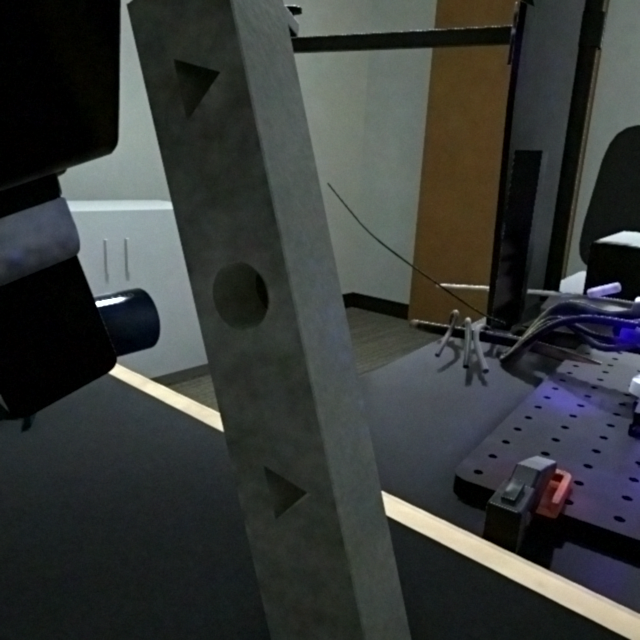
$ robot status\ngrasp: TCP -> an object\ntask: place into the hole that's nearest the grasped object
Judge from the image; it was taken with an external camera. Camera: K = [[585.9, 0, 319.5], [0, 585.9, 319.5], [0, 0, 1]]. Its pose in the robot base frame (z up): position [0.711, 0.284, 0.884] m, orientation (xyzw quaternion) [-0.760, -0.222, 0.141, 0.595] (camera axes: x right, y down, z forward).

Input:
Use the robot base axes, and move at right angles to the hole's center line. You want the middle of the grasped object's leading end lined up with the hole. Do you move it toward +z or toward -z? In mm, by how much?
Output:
1.5 mm +z
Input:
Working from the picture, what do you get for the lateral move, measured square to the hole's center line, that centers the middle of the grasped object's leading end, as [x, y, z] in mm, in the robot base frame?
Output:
[6.2, 0.0, 1.5]
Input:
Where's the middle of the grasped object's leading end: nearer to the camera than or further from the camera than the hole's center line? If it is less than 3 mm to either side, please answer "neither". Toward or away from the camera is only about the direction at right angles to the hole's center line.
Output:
Further
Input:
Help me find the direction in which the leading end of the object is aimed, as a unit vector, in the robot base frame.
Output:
[0.24, 0.97, 0.07]
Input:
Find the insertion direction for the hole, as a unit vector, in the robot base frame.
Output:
[0.00, 1.00, 0.00]
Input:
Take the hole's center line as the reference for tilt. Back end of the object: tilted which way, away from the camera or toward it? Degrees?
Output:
Away from the camera, 14°
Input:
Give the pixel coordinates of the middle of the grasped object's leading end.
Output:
[146, 317]
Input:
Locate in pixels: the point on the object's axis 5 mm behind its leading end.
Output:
[126, 322]
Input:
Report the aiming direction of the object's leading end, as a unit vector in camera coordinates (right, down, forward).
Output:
[0.70, -0.21, 0.68]
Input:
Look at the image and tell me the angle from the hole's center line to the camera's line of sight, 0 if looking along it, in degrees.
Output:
39
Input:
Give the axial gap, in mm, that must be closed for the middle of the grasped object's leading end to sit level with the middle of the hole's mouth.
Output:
26.5 mm
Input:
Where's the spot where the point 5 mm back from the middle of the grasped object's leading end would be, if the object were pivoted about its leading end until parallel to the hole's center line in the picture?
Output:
[129, 321]
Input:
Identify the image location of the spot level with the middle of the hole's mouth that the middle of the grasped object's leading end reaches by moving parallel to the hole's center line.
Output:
[221, 298]
